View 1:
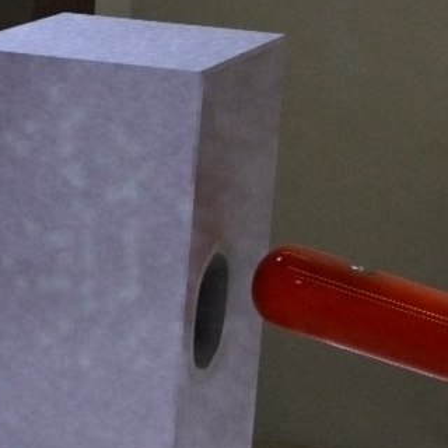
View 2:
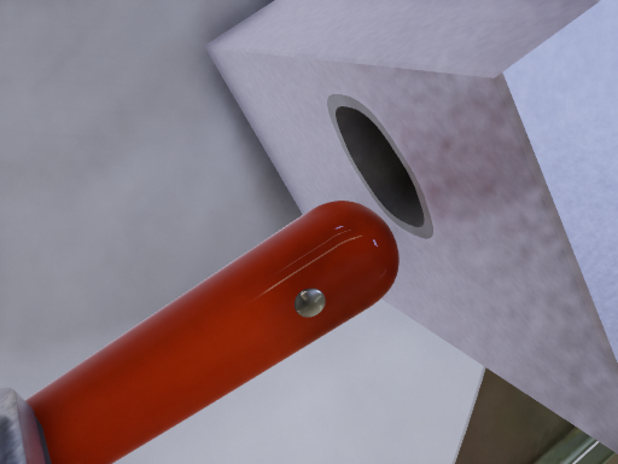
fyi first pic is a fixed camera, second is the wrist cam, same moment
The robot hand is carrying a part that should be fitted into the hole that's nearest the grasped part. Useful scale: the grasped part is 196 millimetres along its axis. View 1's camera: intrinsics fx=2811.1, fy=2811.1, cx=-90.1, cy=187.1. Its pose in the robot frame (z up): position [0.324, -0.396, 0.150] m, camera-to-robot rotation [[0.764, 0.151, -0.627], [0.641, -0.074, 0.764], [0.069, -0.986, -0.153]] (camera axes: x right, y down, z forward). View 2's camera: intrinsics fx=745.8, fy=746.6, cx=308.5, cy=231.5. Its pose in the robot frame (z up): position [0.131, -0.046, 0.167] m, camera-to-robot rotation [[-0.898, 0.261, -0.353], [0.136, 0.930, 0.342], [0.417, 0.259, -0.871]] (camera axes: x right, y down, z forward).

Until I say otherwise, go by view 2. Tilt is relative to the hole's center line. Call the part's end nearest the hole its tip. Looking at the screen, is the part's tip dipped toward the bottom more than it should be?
Yes
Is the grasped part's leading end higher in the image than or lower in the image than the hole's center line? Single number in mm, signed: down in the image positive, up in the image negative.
9
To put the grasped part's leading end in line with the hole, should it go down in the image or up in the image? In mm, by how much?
Up, 9 mm
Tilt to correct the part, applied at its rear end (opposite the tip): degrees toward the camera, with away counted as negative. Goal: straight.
11.1°
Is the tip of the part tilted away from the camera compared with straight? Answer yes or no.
no
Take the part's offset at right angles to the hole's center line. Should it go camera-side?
No.
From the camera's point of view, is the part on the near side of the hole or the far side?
The near side.
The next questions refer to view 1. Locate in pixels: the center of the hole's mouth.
(211, 311)
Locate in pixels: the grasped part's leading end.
(254, 273)
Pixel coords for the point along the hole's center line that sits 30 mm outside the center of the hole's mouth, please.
(393, 335)
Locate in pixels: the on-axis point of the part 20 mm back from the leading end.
(370, 312)
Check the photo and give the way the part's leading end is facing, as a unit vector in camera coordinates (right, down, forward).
[-0.92, -0.31, 0.25]
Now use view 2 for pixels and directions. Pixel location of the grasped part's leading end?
(389, 228)
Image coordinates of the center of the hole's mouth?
(379, 167)
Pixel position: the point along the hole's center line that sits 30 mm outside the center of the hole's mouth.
(229, 277)
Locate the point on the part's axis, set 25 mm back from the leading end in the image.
(255, 312)
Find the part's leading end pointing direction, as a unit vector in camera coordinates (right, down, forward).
[0.85, -0.53, 0.01]
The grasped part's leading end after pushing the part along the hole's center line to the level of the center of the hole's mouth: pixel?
(414, 208)
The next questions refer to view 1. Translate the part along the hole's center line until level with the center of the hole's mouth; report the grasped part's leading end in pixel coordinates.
(223, 269)
